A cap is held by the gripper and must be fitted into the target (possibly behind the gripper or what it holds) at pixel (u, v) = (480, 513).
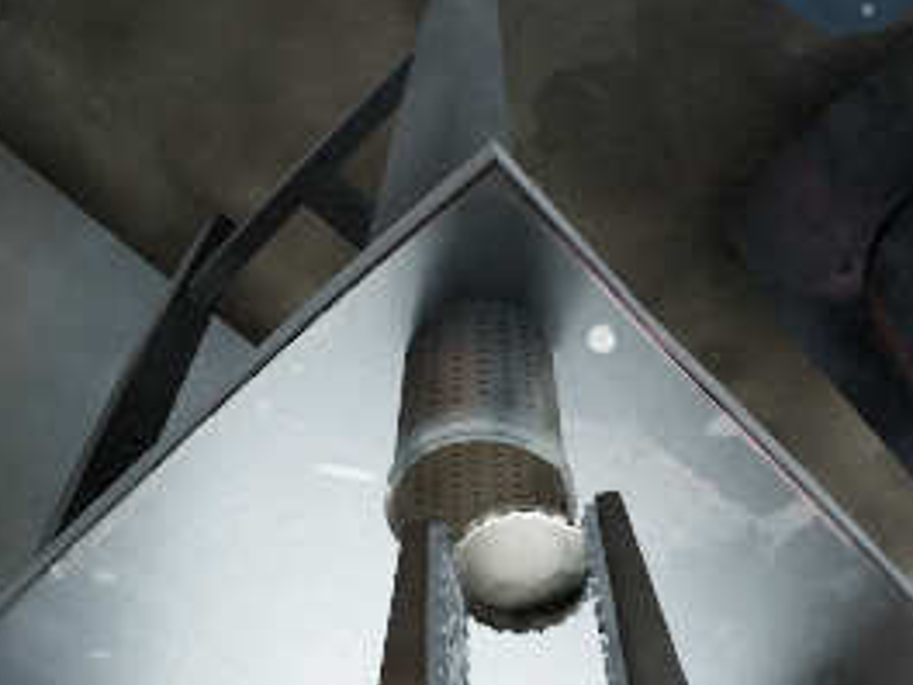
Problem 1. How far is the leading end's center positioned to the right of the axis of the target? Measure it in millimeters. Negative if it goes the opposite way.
7
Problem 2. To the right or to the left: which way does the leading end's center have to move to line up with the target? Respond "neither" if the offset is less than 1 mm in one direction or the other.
Left
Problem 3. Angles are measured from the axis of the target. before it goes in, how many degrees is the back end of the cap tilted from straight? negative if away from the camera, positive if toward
+8°
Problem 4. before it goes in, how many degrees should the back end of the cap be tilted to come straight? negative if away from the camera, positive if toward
-8°
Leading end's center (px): (521, 556)
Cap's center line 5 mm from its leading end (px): (522, 572)
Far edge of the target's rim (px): (484, 576)
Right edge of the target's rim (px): (574, 509)
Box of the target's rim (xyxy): [386, 440, 574, 576]
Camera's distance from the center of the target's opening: 18.0 cm
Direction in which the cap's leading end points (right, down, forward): [-0.07, -0.42, 0.90]
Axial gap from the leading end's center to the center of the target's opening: 11 mm
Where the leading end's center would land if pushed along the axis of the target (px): (518, 516)
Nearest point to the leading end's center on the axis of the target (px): (481, 552)
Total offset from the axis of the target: 8 mm
